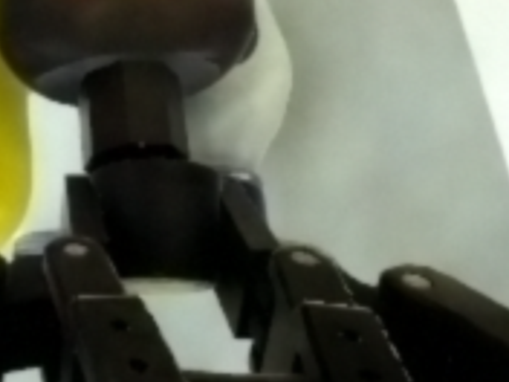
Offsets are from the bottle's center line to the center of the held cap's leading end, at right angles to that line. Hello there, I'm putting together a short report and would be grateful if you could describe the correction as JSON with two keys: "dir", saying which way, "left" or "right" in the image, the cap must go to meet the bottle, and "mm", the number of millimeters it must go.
{"dir": "left", "mm": 4.0}
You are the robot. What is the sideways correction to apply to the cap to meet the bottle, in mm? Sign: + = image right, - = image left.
-4.0 mm
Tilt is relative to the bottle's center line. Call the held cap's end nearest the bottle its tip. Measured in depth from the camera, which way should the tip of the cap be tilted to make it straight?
Away from the camera
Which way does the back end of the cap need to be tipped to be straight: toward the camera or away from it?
The back end needs to be tipped toward the camera.
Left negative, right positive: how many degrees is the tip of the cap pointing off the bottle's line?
5°
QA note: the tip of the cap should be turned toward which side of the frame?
Left
